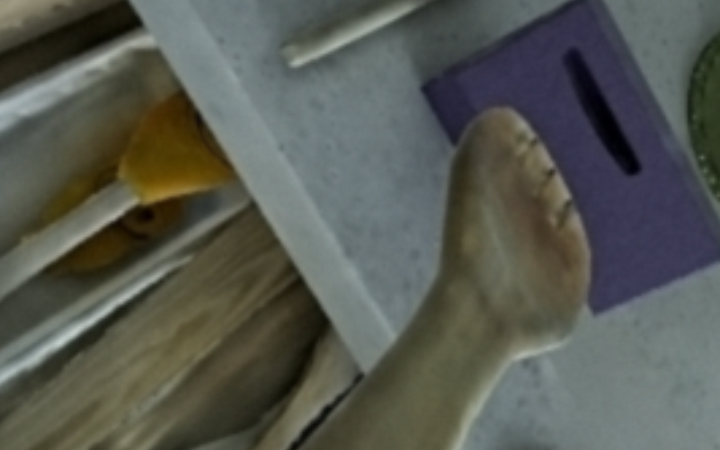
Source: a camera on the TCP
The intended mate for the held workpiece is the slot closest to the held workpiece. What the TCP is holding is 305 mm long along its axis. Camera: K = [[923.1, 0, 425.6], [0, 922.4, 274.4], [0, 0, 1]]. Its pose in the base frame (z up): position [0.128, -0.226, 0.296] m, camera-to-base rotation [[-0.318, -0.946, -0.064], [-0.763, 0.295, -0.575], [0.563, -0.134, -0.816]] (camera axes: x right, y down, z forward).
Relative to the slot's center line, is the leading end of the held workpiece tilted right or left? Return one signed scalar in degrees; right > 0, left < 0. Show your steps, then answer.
Leading end at [551, 168]
50 mm back along its center line: [517, 221]
If it were straight, that would be at [522, 225]
The difference has a component of 5.0 px left
At about 4.1 px/mm, that's 5.0 / 4.1 = 1.2 mm
Its tail end leans asin(1.2 / 50) = 1° that way, so its leading end points right
So: 1

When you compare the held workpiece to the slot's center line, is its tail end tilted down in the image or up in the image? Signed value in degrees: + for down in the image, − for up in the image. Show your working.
Leading end at [551, 168]
50 mm back along its center line: [517, 221]
If it were straight, that would be at [522, 225]
The difference has a component of 3.7 px up in the image
At about 3.89 px/mm, that's 3.7 / 3.89 = 1.0 mm
Its tail end leans asin(1.0 / 50) = 1° that way, so its leading end points down in the image
So: -1

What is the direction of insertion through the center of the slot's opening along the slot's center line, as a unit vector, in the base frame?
[0.22, -0.82, -0.53]

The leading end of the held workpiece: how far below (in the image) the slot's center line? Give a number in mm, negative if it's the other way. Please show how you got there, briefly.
Leading end at [551, 168], slot at [599, 114]
Gap along the axis ≈ 44.0 mm
Pushed straight in, it lands at [570, 132]
Its miss has a component of 19.5 px down in the image
Scale that way ≈ 2.99 px/mm
Offset = 19.5 / 2.99 = 6.5 mm
So: 6.5

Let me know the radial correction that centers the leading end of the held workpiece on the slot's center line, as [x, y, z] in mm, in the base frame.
[2.3, -5.5, 9.5]

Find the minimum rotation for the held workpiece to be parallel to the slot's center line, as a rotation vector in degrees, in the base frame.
[1, -1, 1]

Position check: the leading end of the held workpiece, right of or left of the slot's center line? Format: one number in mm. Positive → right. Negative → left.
-9.1

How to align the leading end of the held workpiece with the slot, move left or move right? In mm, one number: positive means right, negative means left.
9.1

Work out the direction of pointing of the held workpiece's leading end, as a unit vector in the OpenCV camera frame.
[0.29, -0.36, 0.89]

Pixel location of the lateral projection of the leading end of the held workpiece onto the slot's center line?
[584, 149]
